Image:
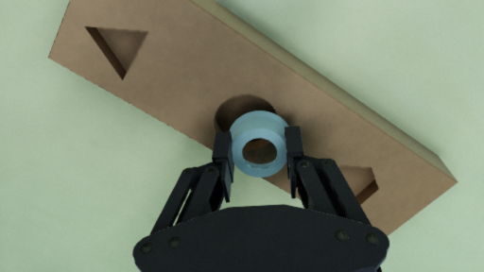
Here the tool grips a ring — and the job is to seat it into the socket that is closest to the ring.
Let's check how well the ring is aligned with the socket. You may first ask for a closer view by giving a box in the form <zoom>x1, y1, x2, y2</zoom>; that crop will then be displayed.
<zoom>190, 60, 360, 230</zoom>
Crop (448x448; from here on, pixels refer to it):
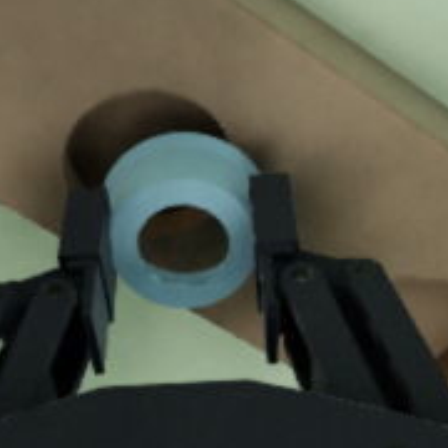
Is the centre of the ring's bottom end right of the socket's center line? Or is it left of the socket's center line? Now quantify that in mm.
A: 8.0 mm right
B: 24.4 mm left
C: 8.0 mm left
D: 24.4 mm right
A
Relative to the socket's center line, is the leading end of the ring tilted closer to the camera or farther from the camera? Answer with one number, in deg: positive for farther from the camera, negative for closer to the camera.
5
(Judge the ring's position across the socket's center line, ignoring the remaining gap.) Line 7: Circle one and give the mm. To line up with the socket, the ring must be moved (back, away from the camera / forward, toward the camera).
Forward, toward the camera, 6.2 mm
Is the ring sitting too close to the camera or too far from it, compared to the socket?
Too far
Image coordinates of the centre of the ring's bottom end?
[184, 210]
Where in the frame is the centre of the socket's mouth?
[147, 167]
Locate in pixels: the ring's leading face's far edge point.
[181, 282]
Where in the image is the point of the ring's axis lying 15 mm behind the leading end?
[183, 244]
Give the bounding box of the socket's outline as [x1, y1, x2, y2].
[62, 89, 233, 238]
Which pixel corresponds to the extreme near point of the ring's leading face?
[187, 131]
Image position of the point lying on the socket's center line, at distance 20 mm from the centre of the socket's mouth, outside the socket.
[144, 217]
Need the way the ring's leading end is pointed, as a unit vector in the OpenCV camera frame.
[0.06, -0.44, 0.90]
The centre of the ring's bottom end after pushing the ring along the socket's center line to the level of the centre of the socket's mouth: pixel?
[184, 193]
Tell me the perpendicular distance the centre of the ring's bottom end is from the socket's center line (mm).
10.1 mm
